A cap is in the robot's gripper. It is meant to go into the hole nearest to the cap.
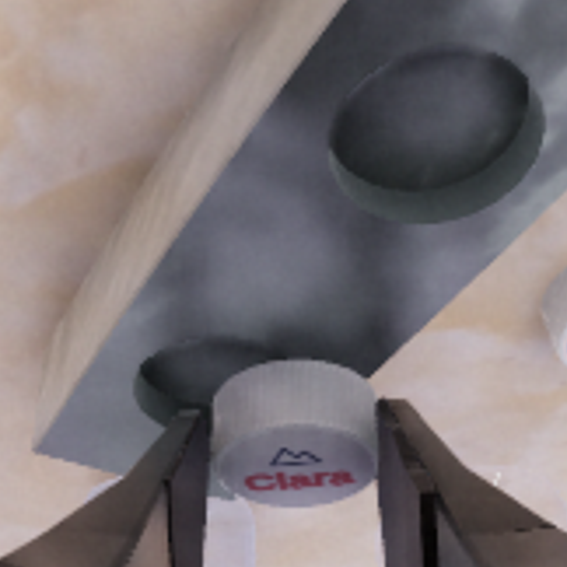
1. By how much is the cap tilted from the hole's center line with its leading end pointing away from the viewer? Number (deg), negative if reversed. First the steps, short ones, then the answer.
If it were straight, the cap would be seen about 56° from end-on
It's seen about 56° from end-on
Its tail end leans 56 - 56 = 0°
So: 0
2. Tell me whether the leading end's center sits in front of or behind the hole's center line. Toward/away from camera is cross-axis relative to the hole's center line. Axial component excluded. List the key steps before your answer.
Leading end at (295, 410), hole at (217, 390)
Gap along the axis ≈ 4.1 mm
Pushed straight in, it lands at (294, 392)
Its miss has a component of 7.0 px away from the viewer
Scale that way ≈ 3.15 px/mm
Offset = 7.0 / 3.15 = 2.2 mm
So: Behind
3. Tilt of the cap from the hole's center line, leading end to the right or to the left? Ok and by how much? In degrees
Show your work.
Leading end at (295, 410)
10 mm back along its center line: (297, 456)
If it were straight, that would be at (300, 456)
The difference has a component of 3.7 px to the left
At about 5.64 px/mm, that's 3.7 / 5.64 = 0.7 mm
Its tail end leans asin(0.7 / 10) = 4° that way, so its leading end points to the right
So: 4° right
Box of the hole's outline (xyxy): [133, 336, 301, 436]
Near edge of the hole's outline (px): (210, 336)
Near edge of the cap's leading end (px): (295, 359)
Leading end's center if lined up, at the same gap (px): (218, 409)
